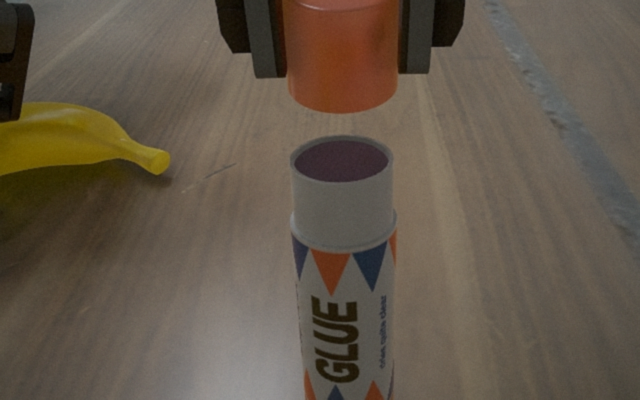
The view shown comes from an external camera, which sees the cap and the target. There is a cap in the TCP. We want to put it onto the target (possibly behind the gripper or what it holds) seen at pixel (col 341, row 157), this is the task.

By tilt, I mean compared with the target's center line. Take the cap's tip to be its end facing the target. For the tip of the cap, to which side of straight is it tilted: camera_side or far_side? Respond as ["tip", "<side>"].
["tip", "far_side"]
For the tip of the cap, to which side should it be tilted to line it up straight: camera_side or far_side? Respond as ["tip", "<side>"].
["tip", "camera_side"]
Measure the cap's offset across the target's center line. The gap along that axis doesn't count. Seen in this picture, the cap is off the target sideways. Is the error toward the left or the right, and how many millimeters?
Toward the right, 0.9 mm
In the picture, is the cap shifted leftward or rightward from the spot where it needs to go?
It's shifted rightward.
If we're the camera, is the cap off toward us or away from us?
away from us
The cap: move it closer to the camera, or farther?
Closer
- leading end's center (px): (342, 84)
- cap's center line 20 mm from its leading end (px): (340, 7)
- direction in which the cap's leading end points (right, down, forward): [0.05, 0.76, 0.65]
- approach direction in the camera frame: [0.05, 0.85, 0.53]
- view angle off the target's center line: 61.5 degrees
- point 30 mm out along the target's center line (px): (337, 33)
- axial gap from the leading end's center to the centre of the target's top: 12.0 mm
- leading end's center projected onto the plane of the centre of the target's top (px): (343, 127)
